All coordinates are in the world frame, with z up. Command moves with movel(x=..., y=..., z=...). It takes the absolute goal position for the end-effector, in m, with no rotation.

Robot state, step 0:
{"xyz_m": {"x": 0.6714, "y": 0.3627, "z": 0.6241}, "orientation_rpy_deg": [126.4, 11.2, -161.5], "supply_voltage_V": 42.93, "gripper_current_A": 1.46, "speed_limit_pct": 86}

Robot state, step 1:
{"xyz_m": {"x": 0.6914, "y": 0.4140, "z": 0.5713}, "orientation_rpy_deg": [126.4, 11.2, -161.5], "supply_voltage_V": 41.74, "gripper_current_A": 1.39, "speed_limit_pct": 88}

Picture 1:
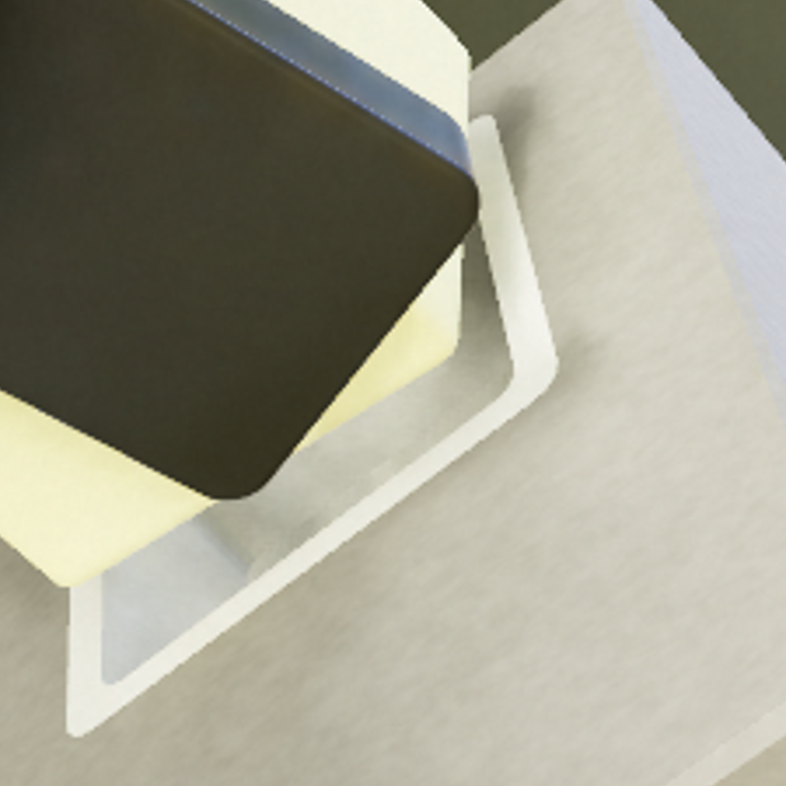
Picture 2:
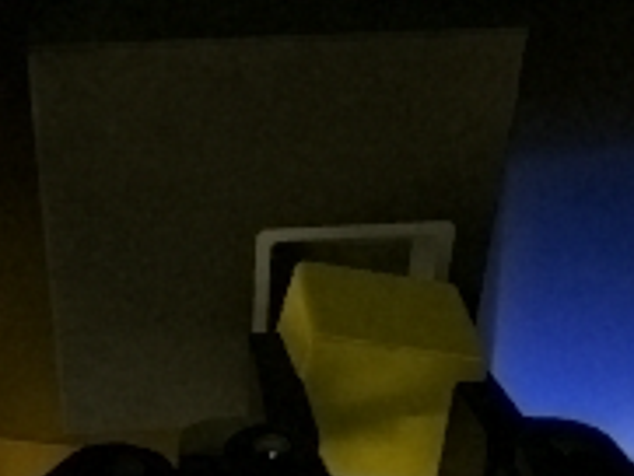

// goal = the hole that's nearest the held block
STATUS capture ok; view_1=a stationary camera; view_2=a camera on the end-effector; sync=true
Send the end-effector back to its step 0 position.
movel(x=0.6714, y=0.3627, z=0.6241)
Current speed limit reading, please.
88%
